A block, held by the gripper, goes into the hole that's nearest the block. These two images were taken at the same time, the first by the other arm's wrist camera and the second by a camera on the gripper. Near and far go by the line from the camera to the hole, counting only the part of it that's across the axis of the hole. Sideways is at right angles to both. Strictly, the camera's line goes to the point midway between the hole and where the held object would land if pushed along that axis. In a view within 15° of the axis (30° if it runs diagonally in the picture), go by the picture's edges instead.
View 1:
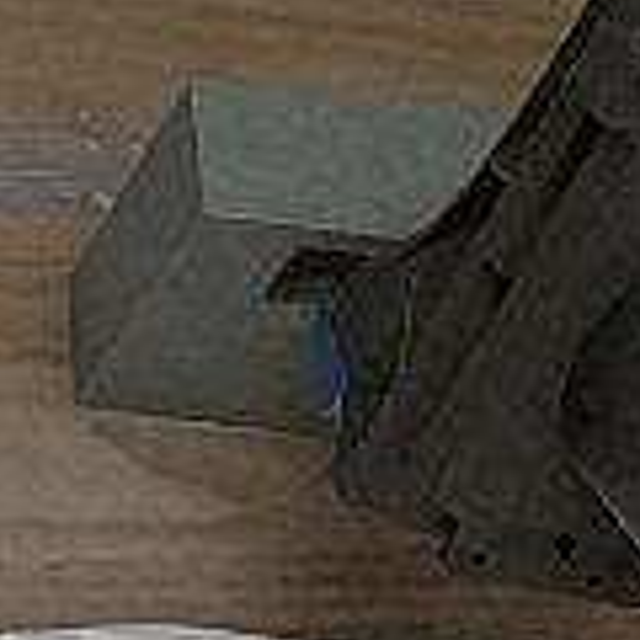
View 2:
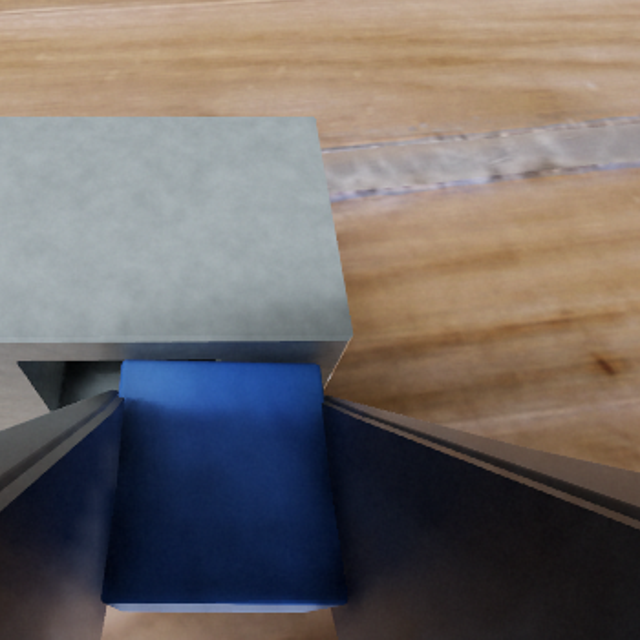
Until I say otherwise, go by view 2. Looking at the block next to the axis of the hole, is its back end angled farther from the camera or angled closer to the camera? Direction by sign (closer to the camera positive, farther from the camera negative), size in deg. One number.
+1
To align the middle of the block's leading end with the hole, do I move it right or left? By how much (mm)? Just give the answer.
13 mm left
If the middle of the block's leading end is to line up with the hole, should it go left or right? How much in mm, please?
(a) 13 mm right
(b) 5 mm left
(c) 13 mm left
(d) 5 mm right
c
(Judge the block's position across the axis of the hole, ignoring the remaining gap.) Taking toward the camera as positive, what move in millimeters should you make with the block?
-3 mm
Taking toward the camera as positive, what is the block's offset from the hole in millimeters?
3 mm
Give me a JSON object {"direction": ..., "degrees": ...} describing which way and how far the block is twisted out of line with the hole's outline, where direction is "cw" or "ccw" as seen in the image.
{"direction": "cw", "degrees": 2}
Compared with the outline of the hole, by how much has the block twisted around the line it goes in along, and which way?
Clockwise, 2°.
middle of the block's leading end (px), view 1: [400, 296]
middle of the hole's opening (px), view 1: [333, 292]
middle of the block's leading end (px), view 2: [216, 393]
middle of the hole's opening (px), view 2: [129, 393]
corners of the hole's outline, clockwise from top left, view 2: [15, 360], [222, 359], [217, 419], [56, 420]
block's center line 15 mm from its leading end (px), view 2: [216, 508]
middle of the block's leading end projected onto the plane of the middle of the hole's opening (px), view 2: [215, 387]
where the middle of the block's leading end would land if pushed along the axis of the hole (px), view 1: [399, 292]
